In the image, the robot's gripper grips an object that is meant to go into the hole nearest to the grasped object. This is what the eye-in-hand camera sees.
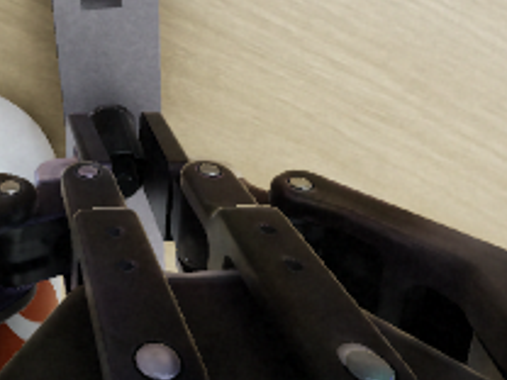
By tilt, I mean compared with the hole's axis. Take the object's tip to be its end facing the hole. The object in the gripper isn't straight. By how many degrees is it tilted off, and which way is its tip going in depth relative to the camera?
7°, tip toward the camera

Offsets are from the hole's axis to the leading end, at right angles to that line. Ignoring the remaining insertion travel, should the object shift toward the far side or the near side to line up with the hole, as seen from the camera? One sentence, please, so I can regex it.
It should shift toward the far side.

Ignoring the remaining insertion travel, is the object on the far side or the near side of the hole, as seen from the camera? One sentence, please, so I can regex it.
It is on the near side.

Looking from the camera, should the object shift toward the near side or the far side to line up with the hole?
Far side
